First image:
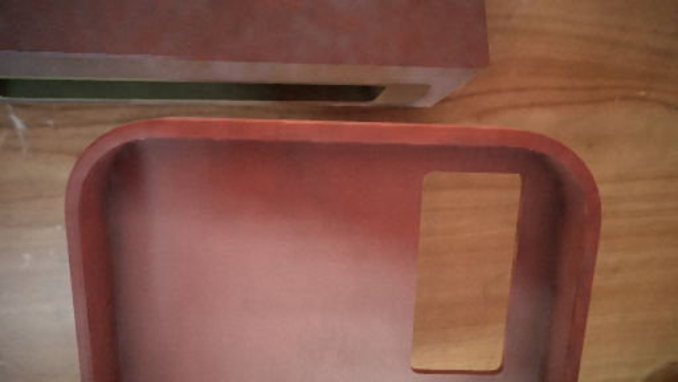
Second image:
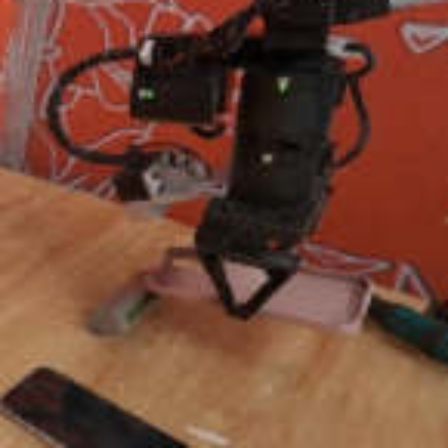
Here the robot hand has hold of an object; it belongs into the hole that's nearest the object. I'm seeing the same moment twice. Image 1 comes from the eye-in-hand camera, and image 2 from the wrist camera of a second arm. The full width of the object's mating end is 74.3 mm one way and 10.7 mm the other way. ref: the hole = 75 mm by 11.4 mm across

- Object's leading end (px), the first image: (337, 122)
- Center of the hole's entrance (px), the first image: (198, 91)
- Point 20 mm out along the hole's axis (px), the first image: (200, 191)
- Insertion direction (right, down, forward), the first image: [-0.05, -1.00, 0.09]
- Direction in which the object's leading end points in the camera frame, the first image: [0.03, -0.98, -0.21]
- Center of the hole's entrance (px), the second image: (142, 304)
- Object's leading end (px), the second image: (156, 266)
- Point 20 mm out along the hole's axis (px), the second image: (164, 303)
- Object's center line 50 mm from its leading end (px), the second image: (216, 278)
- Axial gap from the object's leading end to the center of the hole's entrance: 13.4 mm
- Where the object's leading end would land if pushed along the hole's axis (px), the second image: (142, 267)
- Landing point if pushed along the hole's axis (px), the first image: (333, 31)

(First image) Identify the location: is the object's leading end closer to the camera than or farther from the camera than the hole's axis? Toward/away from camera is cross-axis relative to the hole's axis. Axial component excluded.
Closer

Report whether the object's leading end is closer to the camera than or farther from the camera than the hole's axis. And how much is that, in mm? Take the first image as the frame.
Closer, 28.6 mm

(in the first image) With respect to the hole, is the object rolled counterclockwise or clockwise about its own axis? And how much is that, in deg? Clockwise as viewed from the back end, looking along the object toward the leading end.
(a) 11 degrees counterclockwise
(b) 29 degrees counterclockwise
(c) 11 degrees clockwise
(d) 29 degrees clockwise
a

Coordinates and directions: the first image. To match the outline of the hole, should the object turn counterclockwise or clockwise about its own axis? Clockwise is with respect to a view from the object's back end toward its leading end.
Clockwise

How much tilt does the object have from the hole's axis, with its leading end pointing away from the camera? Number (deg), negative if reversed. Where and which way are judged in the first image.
-17

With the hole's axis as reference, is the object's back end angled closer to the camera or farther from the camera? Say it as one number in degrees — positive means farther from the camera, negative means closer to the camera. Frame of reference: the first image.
17
